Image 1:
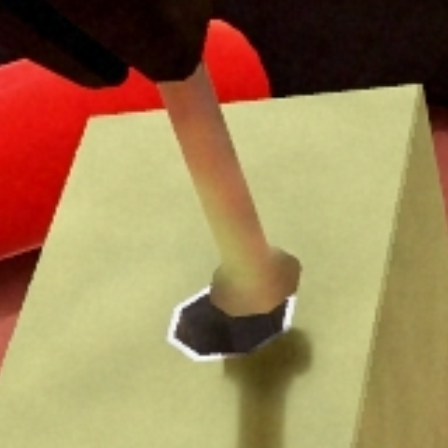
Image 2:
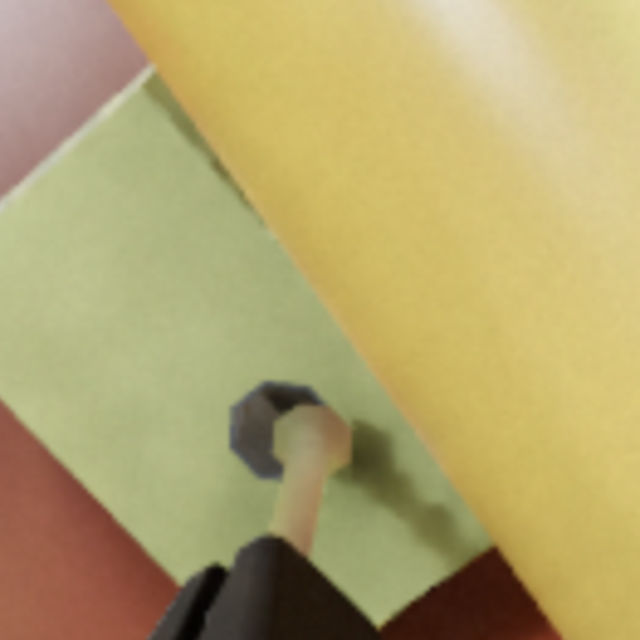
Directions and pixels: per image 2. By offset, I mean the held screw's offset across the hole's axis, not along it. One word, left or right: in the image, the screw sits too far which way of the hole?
right

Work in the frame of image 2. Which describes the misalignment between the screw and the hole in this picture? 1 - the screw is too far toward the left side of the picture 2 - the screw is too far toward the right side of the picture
2

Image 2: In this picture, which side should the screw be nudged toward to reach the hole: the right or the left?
It should be nudged toward the left.

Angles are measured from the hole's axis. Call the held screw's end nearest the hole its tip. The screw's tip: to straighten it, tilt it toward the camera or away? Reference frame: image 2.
Away, by 5°.

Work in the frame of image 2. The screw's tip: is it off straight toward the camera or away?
Toward, by 5°.

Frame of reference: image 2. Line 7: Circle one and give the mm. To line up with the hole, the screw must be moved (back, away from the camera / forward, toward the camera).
Back, away from the camera, 2 mm
